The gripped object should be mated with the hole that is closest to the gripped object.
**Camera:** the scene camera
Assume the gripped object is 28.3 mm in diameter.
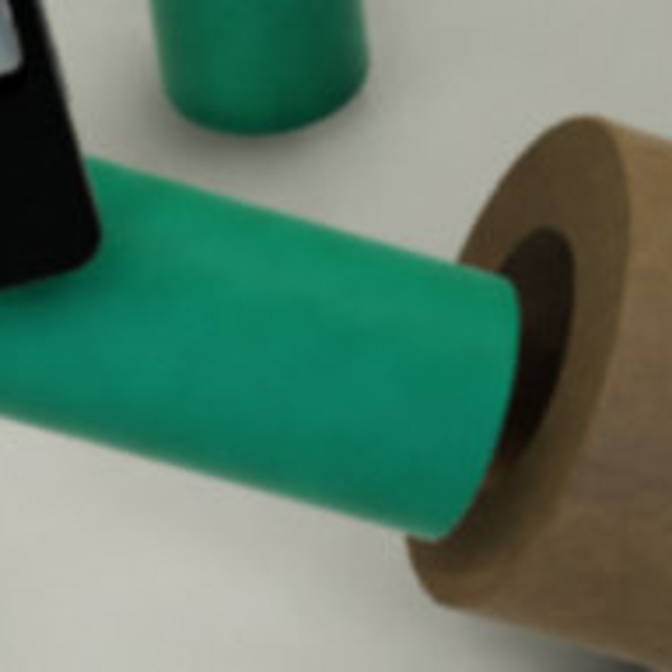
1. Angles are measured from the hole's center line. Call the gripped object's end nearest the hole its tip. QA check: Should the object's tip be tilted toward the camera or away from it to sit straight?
The tip should be tilted 5° away from the camera.
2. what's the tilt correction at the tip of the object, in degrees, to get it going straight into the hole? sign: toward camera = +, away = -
-5°
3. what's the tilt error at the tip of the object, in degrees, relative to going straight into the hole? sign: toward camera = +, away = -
+5°
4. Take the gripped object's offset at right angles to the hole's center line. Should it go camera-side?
No.
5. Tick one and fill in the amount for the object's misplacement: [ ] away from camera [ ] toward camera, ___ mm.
Toward camera, 10.7 mm
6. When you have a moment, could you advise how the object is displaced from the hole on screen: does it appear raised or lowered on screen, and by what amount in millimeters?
Lowered, 6.4 mm
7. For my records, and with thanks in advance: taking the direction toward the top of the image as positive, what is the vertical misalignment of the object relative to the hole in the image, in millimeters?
-6.4 mm
